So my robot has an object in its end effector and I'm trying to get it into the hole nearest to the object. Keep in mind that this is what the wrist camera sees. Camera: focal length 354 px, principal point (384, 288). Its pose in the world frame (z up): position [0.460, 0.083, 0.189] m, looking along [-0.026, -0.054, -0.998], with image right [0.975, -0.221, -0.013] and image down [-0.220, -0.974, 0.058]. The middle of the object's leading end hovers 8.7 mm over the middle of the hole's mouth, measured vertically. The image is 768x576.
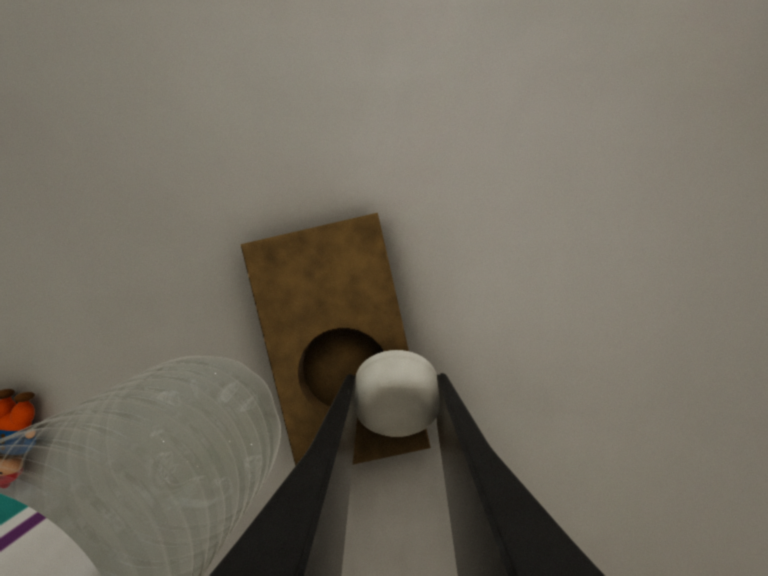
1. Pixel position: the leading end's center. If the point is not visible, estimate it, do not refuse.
(396, 382)

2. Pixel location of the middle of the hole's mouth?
(343, 373)

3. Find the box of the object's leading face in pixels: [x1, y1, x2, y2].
[355, 349, 437, 411]

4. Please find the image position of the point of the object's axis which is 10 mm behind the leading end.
(396, 404)

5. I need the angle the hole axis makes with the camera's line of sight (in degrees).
18.3°

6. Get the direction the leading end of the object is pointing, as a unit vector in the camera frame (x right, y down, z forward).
[0.01, -0.49, 0.87]

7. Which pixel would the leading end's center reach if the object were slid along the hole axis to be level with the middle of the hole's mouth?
(395, 374)

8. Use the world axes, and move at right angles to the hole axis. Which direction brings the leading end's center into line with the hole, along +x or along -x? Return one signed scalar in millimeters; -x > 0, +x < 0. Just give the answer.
19

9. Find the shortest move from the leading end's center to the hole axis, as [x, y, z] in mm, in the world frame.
[-18.7, 4.6, 0.0]

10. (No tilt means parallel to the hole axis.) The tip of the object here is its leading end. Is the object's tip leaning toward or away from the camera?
It's leaning toward the camera.

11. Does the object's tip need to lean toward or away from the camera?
It needs to lean away from the camera.

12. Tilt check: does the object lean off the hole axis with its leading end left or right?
Left

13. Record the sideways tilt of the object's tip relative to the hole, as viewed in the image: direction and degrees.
Left, 4.8°

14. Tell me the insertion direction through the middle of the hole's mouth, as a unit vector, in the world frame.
[0.00, 0.00, -1.00]

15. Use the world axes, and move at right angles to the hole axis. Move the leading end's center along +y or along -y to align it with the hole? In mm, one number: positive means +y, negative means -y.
5
